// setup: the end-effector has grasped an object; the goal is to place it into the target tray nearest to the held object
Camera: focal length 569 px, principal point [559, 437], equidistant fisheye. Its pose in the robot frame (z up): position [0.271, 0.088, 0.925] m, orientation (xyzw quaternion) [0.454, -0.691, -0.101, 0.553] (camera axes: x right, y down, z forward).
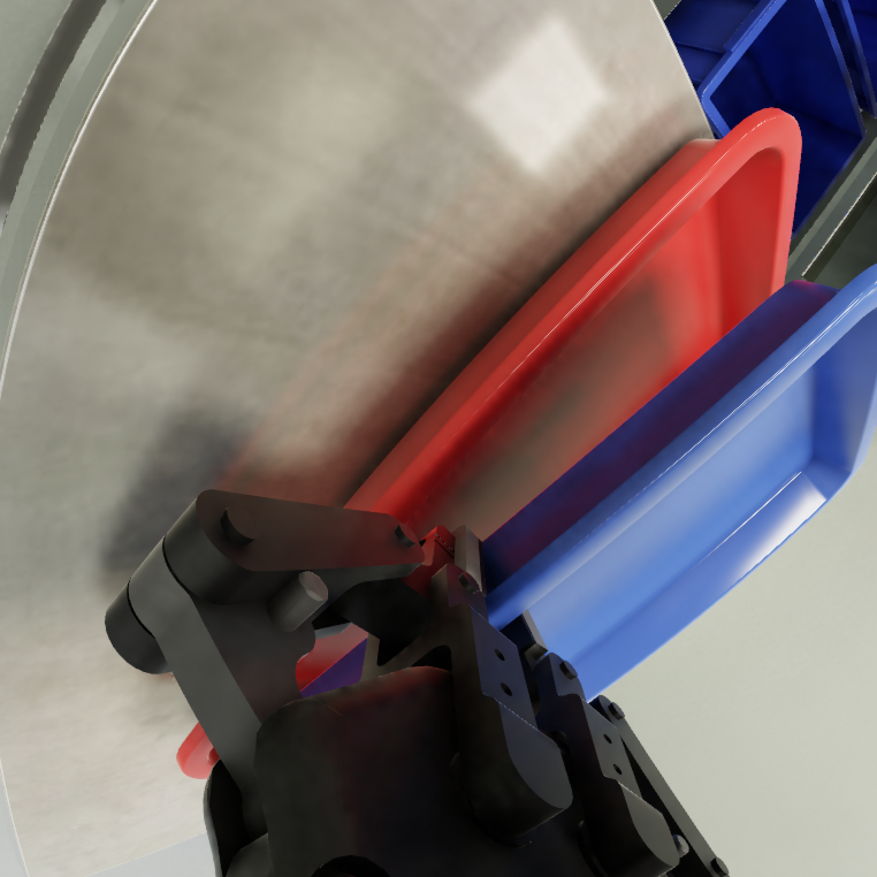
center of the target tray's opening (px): [552, 536]
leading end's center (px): [597, 575]
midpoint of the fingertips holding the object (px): [461, 577]
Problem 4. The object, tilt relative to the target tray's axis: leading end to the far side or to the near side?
far side
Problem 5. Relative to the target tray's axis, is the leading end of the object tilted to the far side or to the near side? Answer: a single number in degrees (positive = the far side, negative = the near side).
7
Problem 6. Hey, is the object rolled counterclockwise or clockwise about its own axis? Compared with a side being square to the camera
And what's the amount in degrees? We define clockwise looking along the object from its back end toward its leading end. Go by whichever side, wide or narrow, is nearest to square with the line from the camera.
10° counterclockwise
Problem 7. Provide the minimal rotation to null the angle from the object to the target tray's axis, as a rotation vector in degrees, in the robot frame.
[9, -5, 0]
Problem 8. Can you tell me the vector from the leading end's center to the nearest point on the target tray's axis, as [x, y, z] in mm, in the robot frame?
[-11.0, -0.9, 0.0]
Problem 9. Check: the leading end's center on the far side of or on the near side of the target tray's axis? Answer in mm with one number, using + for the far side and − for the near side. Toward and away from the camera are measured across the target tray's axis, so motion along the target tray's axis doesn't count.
-10.9
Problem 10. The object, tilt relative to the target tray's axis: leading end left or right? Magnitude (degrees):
7° right
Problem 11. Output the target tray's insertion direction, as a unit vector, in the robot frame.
[0.00, 0.00, -1.00]
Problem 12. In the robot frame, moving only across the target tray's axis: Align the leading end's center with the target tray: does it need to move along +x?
no
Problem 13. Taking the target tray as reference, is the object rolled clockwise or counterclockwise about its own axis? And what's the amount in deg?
1° clockwise
